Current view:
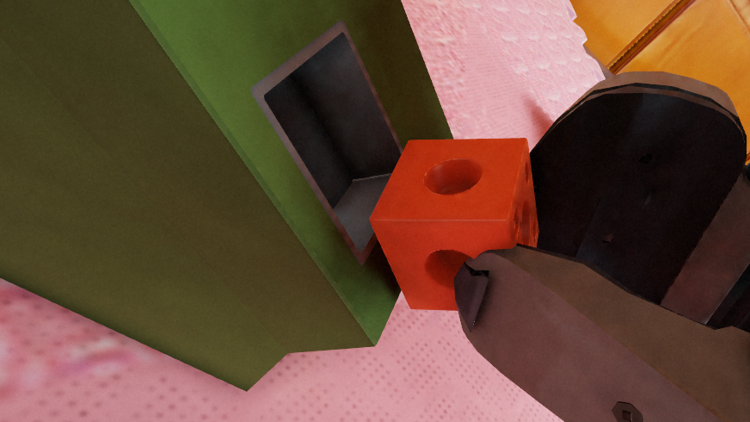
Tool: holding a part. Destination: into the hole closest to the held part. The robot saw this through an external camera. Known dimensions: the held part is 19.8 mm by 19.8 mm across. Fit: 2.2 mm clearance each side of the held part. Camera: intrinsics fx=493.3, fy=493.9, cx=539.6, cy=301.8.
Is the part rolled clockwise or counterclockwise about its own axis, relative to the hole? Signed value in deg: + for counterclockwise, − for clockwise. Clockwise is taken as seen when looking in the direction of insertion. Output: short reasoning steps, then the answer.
Across its leading end, its midline runs from (389,175) to (424,267)
Matched to the hole, that would run from (391,172) to (423,271)
So it's rolled about 6° counterclockwise
Final answer: 6
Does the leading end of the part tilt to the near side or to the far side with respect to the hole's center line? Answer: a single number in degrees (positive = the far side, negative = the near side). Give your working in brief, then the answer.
Leading end at (408,226)
10 mm back along its center line: (467,226)
If it were straight, that would be at (464,218)
The difference has a component of 1.7 px to the far side
At about 2.37 px/mm, that's 1.7 / 2.37 = 0.7 mm
Its rear end leans asin(0.7 / 10) = 4° that way, so its leading end points to the near side
Final answer: -4
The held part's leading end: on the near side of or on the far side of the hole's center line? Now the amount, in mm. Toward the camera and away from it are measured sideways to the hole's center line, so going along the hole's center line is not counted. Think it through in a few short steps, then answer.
Leading end at (408,226), hole at (352,142)
Gap along the axis ≈ 3.7 mm
Pushed straight in, it lands at (388,229)
Its miss has a component of 14.2 px to the far side
Scale that way ≈ 3.38 px/mm
Offset = 14.2 / 3.38 = 4.2 mm
Final answer: 4.2 mm to the far side
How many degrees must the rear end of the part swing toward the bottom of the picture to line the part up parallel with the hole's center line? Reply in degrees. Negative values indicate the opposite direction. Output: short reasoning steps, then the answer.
Leading end at (408,226)
10 mm back along its center line: (467,226)
If it were straight, that would be at (464,218)
The difference has a component of 9.1 px toward the bottom of the picture
At about 6.31 px/mm, that's 9.1 / 6.31 = 1.4 mm
Its rear end leans asin(1.4 / 10) = 8° that way, so its leading end points toward the top of the picture
Final answer: -8
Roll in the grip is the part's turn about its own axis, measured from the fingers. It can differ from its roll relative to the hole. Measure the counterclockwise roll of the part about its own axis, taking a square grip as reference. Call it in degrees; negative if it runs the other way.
9
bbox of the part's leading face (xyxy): [367, 138, 437, 310]
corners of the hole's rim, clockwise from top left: (262,96), (343,30), (409,171), (361,254)
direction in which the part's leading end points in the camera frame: [-0.99, -0.03, 0.14]
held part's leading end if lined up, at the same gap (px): (373,138)
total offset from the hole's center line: 14.5 mm
